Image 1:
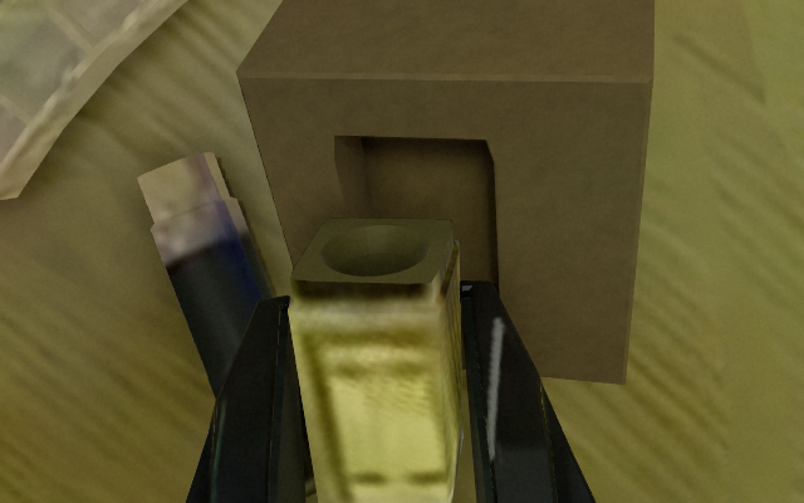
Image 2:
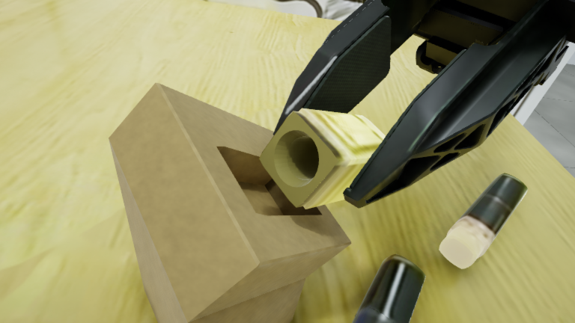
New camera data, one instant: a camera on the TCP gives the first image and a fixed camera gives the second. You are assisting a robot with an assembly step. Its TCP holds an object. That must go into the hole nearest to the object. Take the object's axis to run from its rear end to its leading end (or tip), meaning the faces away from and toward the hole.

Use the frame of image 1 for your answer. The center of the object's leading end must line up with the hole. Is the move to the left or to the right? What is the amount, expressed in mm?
right, 0.2 mm
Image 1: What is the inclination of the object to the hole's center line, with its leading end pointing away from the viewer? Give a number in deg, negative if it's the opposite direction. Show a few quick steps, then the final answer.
If it were straight, the object would be seen about 51° from end-on
It's seen about 35° from end-on
Its rear end leans 51 - 35 = 16° toward the viewer, so its leading end points away from the viewer
So: +16
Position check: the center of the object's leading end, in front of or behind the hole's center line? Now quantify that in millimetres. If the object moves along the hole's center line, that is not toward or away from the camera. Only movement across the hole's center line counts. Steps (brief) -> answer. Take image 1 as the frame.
Image 1: leading end at (398, 326), hole at (424, 244)
Image 2: leading end at (315, 178), hole at (275, 184)
Let g be the gap along the axis, d the offset away from image 1's camera, and s the offset to the right in image 1
s ≈ -0.2 mm
In image 1 it looks 14.0 mm out along the axis: 0.71 g + 0.71 d = 14.0
In image 2 it looks 11.1 mm out along the axis: 0.94 g + 0.26 d + 0.23 s = 11.1
Solving: g = 8.9 mm, d = 10.9 mm
So: behind, 10.9 mm
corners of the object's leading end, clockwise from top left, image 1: (322, 215), (459, 217), (467, 425), (347, 418)
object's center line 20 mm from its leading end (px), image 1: (374, 403)
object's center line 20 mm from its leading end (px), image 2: (352, 133)
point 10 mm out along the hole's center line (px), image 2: (298, 163)
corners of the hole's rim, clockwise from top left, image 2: (214, 143), (287, 163), (322, 215), (257, 215)
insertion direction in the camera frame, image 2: [-0.71, 0.64, 0.28]
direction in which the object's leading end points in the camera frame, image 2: [-0.52, 0.71, 0.47]
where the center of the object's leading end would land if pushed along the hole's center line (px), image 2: (296, 194)
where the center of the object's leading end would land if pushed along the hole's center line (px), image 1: (409, 288)
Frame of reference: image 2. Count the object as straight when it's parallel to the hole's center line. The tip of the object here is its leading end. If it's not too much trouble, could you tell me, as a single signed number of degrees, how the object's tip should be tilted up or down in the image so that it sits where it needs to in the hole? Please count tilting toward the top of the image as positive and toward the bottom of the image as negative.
+9°
